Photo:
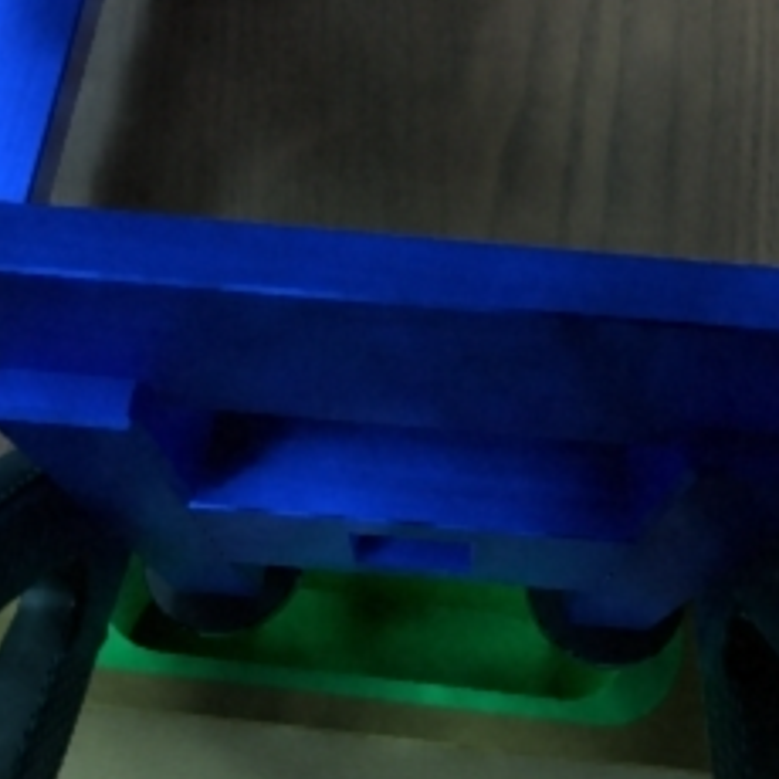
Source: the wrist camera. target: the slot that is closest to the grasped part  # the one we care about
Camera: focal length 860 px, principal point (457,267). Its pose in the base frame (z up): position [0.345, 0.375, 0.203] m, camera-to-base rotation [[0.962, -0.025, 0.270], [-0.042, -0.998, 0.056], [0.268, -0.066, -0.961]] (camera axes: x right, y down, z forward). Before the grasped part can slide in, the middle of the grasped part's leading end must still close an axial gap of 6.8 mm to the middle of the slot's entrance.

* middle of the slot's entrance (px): (376,584)
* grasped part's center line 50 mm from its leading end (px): (418,442)
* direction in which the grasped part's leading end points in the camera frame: [-0.05, 0.53, 0.85]
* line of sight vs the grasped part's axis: 12.4°
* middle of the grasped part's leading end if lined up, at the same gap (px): (381,566)
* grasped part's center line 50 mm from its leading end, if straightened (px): (494,364)
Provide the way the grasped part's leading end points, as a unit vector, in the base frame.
[0.17, -0.47, -0.86]
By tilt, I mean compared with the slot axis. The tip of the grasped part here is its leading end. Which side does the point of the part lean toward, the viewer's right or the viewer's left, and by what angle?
The viewer's right, 5.0°
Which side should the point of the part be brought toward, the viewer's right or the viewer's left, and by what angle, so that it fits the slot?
The viewer's left, 5.0°
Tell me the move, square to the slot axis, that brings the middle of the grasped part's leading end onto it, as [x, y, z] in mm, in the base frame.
[-4.7, 0.8, -0.6]
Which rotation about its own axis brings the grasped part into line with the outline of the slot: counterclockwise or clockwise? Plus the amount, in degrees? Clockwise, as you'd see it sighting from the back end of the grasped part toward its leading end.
clockwise, 0.3°
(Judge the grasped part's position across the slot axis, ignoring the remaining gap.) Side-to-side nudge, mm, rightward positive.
-5 mm
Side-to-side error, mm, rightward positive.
5 mm
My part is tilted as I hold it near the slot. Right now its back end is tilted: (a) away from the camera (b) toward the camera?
b
